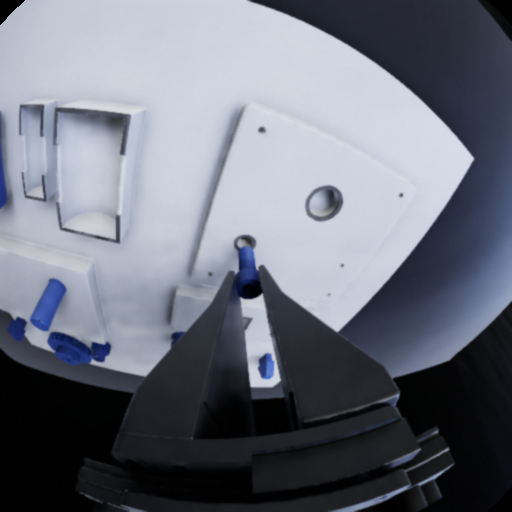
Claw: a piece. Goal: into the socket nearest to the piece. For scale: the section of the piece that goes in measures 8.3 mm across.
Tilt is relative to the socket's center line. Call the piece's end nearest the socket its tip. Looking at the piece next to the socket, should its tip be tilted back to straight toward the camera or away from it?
Its tip should be tilted back toward the camera.

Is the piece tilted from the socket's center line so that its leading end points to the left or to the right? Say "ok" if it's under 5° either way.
ok

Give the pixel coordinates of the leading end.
x=246, y=252

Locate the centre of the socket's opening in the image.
x=245, y=243

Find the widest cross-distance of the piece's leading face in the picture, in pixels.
16 px

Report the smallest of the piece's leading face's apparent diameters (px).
12 px

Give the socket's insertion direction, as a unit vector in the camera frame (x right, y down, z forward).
[-0.10, -0.65, 0.75]

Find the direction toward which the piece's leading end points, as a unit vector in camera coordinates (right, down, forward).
[-0.09, -0.60, 0.80]

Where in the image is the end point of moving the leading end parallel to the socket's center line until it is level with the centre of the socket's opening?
x=245, y=243
